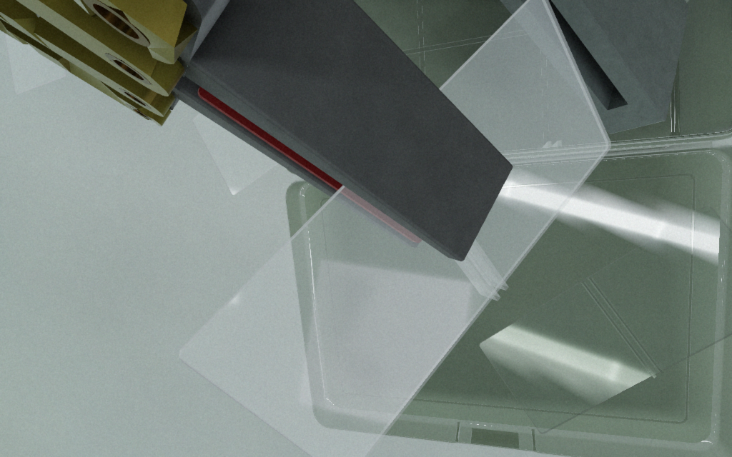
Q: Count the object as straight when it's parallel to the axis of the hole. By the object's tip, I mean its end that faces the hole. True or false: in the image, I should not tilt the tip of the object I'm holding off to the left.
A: False
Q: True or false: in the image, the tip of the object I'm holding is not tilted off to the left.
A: True
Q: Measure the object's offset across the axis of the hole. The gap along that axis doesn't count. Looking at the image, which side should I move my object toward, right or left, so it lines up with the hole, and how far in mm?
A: Left, 3.6 mm
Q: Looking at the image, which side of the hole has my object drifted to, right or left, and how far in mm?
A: Right, 3.6 mm
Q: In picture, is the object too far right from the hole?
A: Yes
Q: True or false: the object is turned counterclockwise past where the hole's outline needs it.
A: False
